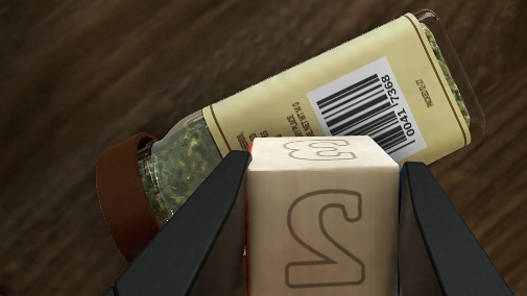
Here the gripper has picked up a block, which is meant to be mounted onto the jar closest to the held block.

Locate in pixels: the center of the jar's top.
[314, 138]
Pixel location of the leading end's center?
[312, 191]
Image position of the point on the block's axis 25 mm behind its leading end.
[320, 228]
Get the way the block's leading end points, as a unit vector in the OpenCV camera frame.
[-0.11, -0.13, 0.99]
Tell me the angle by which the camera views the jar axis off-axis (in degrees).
5°
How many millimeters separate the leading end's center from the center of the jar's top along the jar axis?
Hard to tell from nearly end-on: probably 2 to 15 mm. A side view would help.
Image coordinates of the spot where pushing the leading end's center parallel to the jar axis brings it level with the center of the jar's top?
[312, 188]
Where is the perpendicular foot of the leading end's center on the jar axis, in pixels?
[315, 139]
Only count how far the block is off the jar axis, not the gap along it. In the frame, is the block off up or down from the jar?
down
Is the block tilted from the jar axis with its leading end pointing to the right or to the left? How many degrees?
Left, 1°
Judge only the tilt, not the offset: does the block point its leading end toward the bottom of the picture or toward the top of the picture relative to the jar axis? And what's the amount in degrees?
Up, 7°
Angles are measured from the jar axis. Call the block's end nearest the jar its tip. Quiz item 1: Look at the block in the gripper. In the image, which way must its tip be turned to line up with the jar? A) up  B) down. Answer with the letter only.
B
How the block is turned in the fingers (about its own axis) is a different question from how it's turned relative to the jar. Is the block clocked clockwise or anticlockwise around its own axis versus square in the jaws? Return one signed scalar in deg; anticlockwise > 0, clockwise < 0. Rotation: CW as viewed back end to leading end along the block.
4
